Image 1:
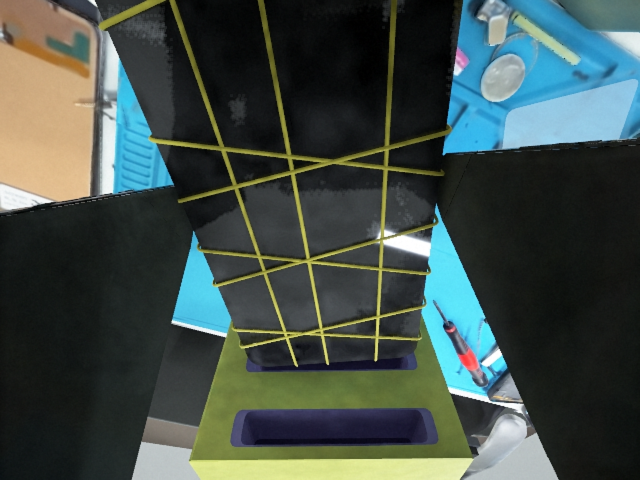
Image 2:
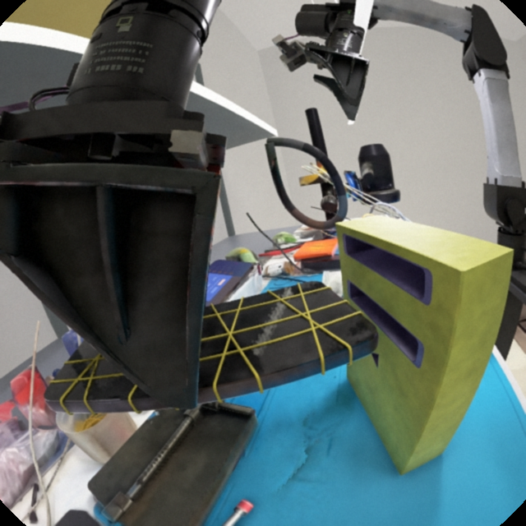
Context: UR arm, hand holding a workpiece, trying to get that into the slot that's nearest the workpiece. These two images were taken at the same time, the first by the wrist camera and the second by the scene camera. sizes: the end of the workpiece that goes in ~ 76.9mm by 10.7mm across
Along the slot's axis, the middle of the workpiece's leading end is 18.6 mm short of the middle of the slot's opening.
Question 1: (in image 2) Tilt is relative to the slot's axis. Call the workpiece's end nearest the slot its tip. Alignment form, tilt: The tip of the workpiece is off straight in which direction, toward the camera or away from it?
The tip is off straight by 4.9° away from the camera.
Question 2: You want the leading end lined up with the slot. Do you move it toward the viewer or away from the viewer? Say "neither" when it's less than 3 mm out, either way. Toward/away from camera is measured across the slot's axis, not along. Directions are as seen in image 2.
away
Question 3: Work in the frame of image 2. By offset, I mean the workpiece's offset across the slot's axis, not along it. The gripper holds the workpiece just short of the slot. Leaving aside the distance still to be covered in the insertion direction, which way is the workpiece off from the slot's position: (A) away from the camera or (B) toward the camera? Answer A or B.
B
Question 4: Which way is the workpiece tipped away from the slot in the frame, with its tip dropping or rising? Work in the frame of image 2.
rising
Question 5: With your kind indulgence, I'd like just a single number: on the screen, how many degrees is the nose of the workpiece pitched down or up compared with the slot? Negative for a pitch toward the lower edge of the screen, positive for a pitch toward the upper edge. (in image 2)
+2.3°
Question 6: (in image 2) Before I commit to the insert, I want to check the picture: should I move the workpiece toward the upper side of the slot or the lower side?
Move it toward the lower side in the picture.
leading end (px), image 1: (332, 356)
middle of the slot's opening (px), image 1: (331, 358)
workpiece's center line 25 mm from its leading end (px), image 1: (327, 321)
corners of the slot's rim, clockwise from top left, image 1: (257, 347), (404, 346), (410, 369), (253, 370)
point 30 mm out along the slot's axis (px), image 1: (331, 320)
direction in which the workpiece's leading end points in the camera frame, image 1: [0.11, 0.80, 0.58]
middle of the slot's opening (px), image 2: (377, 314)
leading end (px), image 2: (347, 306)
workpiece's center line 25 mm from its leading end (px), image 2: (304, 319)
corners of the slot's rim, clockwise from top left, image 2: (349, 280), (419, 341), (415, 364), (350, 298)
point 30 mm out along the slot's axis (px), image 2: (329, 329)
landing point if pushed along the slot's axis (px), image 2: (377, 297)
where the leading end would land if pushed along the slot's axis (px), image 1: (332, 378)
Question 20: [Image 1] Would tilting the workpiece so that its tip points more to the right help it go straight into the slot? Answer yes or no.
no
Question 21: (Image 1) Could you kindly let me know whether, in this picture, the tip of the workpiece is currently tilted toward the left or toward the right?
The tip is tilted toward the right.
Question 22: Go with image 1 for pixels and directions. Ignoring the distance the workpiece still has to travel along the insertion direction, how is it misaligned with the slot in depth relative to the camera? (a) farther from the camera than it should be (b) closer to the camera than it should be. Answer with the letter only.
b
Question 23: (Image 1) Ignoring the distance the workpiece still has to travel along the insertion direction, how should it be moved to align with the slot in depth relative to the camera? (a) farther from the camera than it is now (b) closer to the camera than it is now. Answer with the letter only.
a
